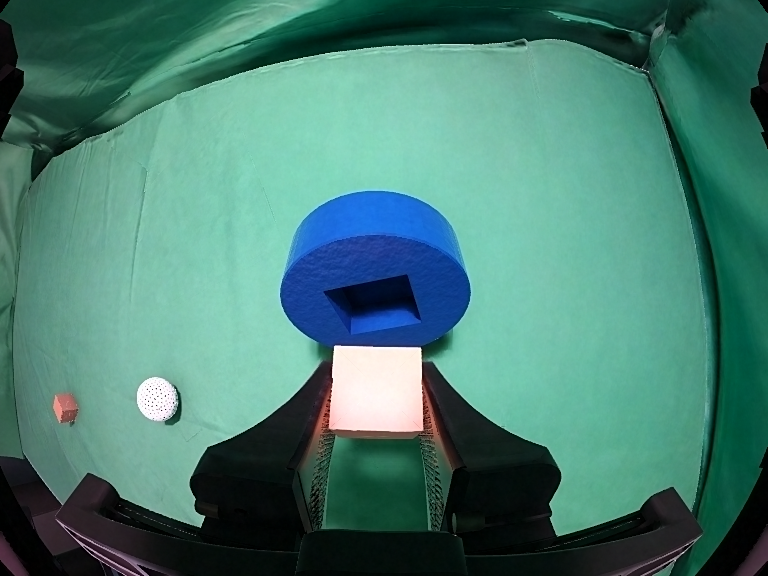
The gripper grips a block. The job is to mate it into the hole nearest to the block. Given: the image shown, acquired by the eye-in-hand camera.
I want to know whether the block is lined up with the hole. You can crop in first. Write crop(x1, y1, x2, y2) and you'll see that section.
crop(240, 180, 540, 480)
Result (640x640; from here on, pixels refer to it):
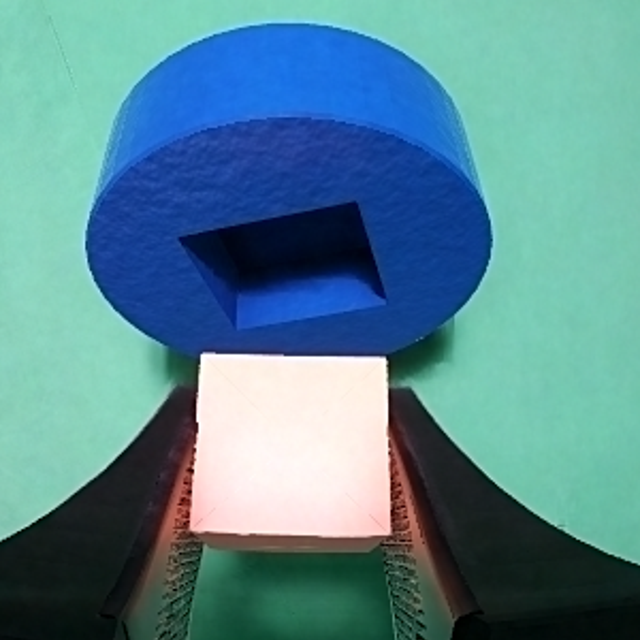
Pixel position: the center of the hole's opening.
(289, 273)
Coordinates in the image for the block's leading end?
(293, 384)
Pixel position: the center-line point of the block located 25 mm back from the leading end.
(290, 519)
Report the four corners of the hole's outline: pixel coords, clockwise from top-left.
(176, 237), (356, 201), (388, 303), (235, 330)
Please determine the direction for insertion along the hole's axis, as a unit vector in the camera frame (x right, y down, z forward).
[-0.03, -0.75, 0.66]
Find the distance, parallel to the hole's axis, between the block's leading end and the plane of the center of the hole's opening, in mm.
28.2 mm
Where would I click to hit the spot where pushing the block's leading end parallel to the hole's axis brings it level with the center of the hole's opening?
(290, 263)
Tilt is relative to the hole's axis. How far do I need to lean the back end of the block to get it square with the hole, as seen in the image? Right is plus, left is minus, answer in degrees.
2°
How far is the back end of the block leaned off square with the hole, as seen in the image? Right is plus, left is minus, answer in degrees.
-2°
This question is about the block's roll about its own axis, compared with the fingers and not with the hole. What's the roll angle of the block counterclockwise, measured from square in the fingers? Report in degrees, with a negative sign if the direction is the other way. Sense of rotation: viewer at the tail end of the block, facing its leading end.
0
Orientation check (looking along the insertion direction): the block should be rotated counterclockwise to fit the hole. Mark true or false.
True
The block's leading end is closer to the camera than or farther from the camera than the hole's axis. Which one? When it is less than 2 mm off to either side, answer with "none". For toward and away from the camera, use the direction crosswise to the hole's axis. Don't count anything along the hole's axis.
closer
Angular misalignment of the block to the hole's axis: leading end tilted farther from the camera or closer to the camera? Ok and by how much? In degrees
closer, 9 degrees
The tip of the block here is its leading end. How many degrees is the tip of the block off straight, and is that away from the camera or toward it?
9°, toward the camera
